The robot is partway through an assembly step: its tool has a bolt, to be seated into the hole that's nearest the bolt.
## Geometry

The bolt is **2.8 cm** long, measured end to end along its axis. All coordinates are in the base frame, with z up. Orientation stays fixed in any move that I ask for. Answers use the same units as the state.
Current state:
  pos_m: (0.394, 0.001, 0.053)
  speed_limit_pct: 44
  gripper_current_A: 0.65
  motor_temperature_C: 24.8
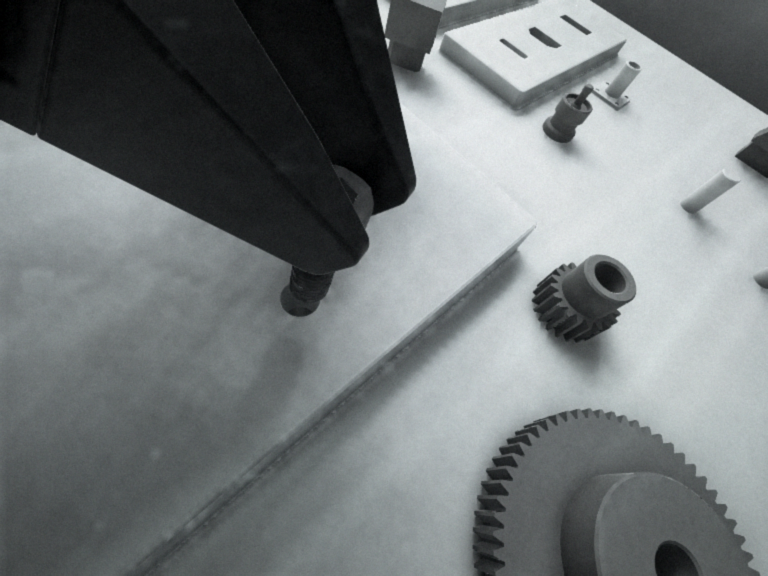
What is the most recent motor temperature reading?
24.8 C
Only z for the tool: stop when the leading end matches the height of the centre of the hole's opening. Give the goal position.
(0.394, 0.001, 0.044)
